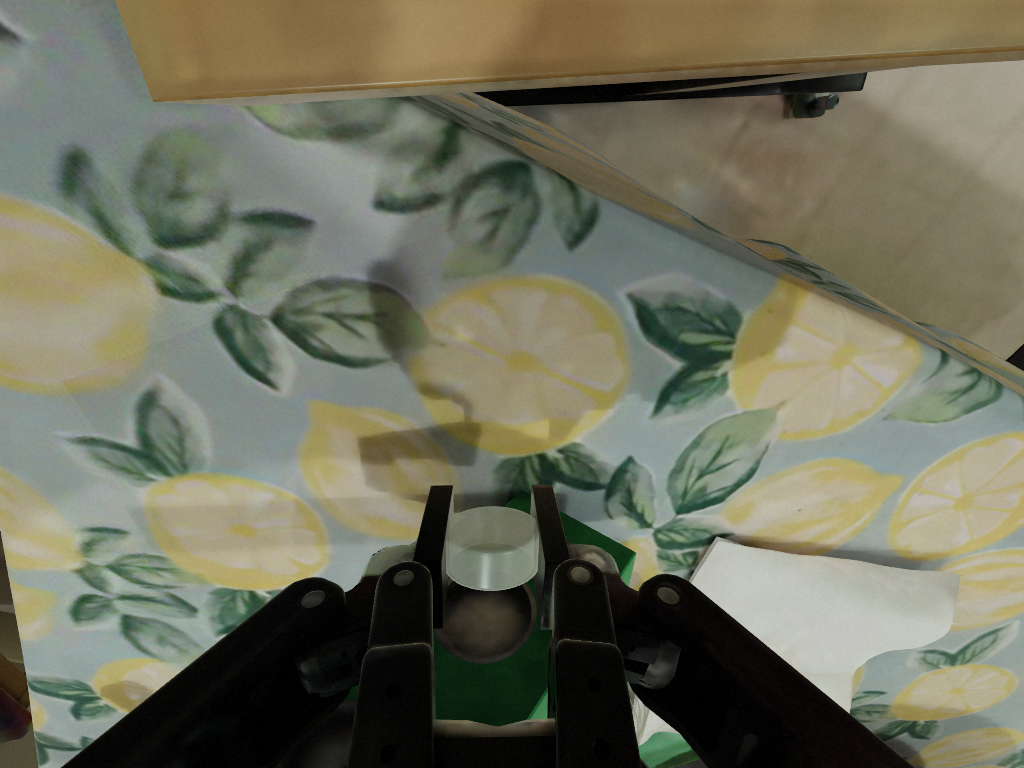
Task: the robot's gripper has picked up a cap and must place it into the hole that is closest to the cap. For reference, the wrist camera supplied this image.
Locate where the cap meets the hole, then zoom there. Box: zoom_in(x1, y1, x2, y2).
zoom_in(360, 490, 630, 760)
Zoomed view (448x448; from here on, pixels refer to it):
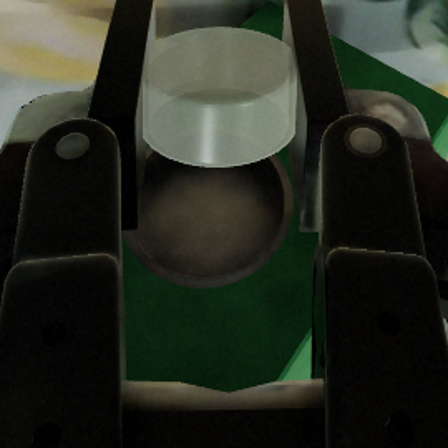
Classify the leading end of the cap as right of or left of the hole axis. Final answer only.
right
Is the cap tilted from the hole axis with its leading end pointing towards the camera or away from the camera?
towards
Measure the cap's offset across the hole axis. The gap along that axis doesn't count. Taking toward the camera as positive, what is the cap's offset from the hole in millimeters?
4 mm
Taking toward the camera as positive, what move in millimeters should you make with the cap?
-4 mm
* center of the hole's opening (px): (206, 197)
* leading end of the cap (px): (219, 122)
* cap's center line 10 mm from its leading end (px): (219, 68)
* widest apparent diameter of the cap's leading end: 160 px
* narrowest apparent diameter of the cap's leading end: 87 px
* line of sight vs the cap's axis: 60 degrees
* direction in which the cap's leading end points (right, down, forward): [-0.01, 0.99, 0.14]
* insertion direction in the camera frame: [-0.02, 0.86, 0.50]
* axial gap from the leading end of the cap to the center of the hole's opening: 28 mm
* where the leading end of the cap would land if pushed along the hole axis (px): (219, 217)
